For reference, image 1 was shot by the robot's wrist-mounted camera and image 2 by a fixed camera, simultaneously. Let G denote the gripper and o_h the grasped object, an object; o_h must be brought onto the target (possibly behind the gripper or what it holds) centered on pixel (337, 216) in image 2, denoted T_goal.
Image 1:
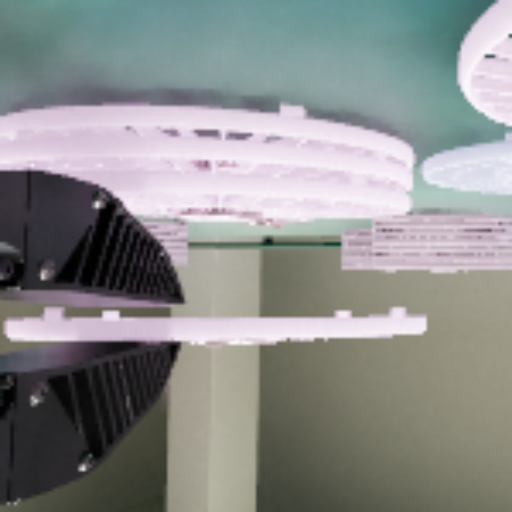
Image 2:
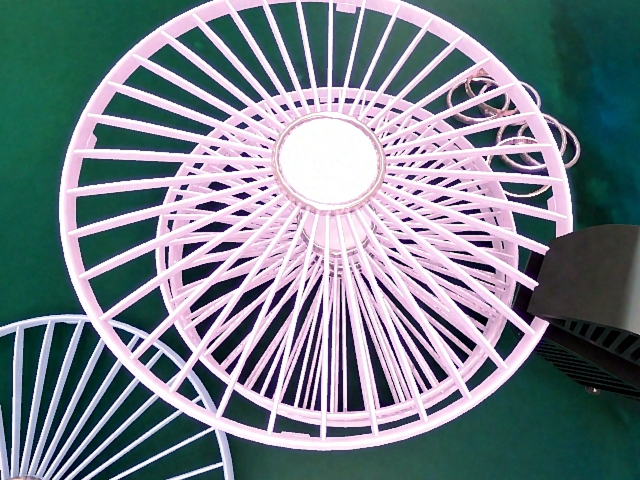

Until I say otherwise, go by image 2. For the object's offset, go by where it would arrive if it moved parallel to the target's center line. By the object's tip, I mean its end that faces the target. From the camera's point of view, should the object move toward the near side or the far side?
Toward the far side.
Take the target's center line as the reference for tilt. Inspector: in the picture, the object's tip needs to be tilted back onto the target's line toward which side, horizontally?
Right
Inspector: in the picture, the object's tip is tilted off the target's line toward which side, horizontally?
Left
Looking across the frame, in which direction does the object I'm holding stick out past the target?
To the left.
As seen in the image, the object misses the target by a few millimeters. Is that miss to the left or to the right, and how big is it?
To the left, 4.9 mm
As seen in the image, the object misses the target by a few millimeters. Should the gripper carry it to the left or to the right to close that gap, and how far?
To the right, 4.9 mm
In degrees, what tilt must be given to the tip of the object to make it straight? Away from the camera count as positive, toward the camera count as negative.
-3°
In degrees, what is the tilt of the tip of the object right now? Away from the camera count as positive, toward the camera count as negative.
+3°
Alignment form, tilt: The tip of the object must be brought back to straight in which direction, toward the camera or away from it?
The tip must be brought back 3° toward the camera.
